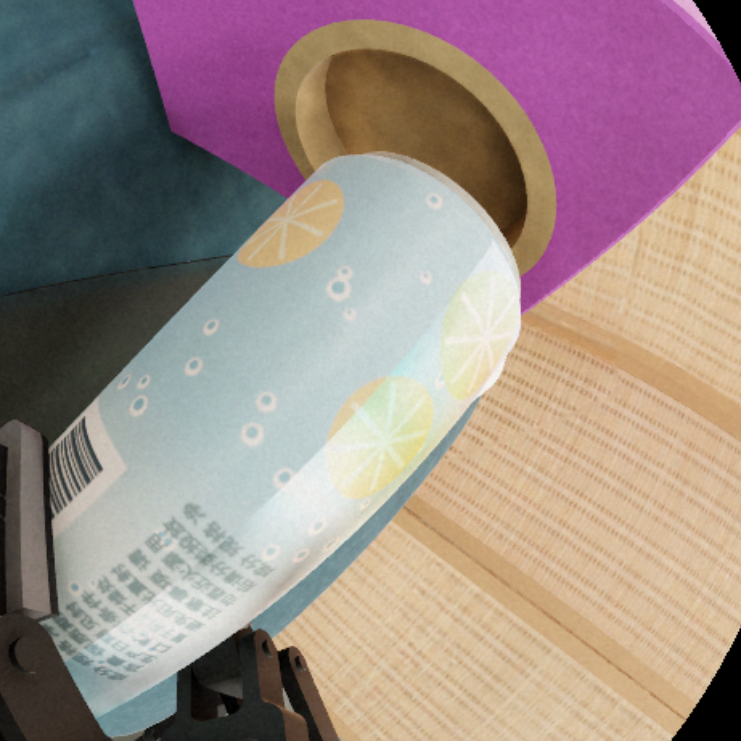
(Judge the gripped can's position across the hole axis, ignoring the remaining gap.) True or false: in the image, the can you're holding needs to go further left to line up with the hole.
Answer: True
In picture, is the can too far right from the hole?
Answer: Yes
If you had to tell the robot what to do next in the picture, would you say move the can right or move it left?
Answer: I'd say move it left.
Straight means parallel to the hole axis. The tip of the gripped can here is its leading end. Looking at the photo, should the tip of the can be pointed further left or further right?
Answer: It should be pointed further left.
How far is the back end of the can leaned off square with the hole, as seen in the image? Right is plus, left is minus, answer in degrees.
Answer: -4°
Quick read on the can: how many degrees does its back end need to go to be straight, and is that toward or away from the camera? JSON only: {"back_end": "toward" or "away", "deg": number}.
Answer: {"back_end": "toward", "deg": 8}
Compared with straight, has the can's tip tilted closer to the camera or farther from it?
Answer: Closer to the camera.
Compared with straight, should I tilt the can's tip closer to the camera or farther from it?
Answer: Farther from the camera.
